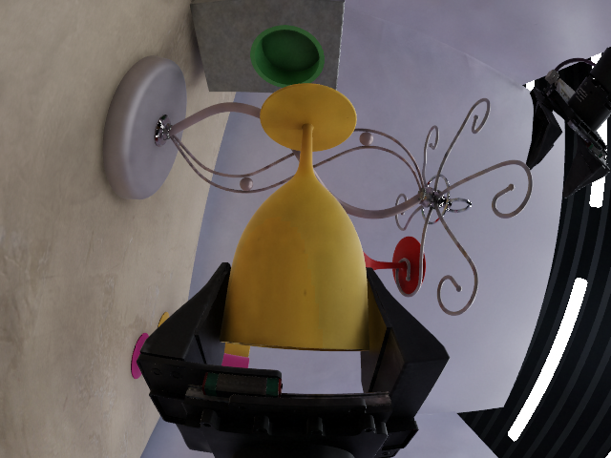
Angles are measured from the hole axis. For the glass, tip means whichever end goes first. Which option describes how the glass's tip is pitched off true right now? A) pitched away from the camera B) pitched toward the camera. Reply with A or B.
B

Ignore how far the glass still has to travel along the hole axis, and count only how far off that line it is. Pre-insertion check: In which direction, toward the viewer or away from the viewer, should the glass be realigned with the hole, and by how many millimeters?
Away from the viewer, 33 mm

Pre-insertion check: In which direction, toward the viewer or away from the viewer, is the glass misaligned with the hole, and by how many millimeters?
Toward the viewer, 33 mm

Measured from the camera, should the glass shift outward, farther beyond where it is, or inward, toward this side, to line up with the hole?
Outward

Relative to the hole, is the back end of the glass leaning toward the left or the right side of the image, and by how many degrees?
Toward the right side, 5.9 degrees

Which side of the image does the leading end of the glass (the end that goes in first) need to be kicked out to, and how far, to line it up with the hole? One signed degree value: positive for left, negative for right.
-5.9°

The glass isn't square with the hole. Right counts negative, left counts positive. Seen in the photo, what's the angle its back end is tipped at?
-5.9°

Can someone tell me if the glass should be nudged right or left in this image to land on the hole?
It should be nudged left.

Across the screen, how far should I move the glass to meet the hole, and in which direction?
36 mm to the left

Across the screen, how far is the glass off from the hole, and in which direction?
36 mm to the right
